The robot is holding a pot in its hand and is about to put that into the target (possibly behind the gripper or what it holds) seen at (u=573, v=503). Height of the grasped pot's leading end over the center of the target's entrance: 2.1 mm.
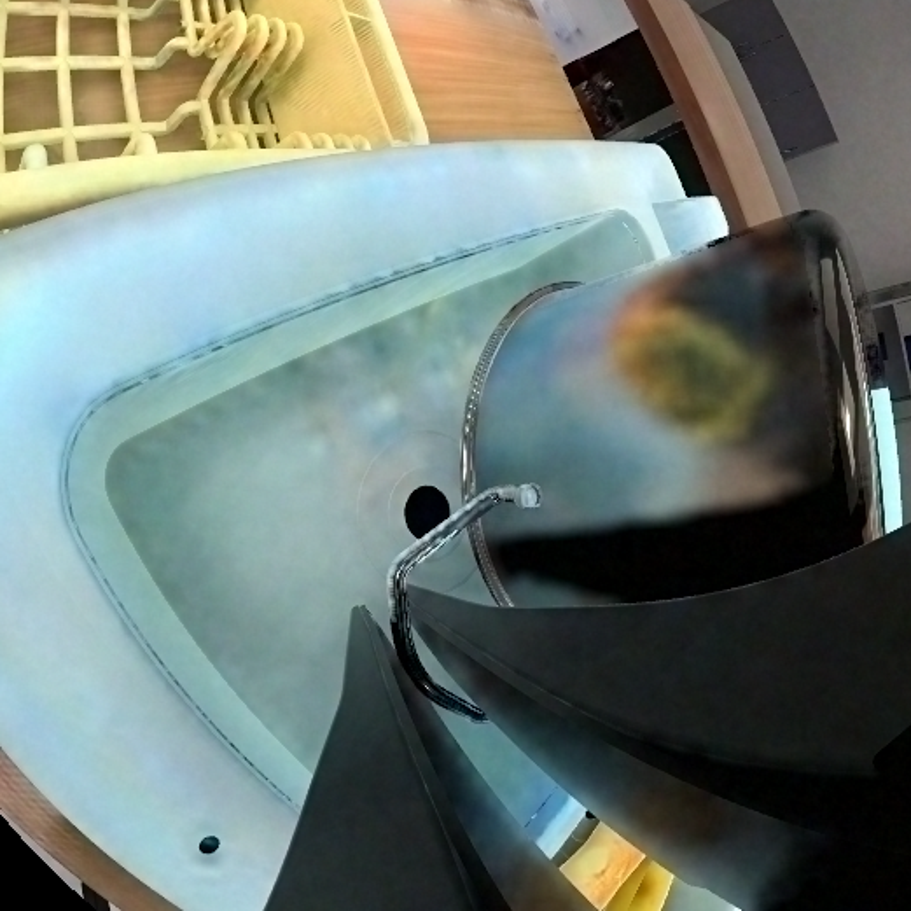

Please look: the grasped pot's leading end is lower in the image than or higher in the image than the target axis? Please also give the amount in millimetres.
7 mm higher
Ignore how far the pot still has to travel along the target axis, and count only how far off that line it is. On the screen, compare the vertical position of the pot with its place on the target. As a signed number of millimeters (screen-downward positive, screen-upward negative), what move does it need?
+7 mm
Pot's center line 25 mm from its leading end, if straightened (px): [704, 460]
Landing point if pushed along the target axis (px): [604, 470]
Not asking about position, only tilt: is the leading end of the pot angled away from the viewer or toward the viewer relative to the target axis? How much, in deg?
1° toward
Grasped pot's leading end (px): [611, 469]
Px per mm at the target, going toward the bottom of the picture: 4.3
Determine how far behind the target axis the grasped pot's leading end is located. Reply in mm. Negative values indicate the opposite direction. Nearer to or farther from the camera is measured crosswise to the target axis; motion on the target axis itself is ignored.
+13
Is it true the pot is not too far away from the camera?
No
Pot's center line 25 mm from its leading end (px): [704, 460]
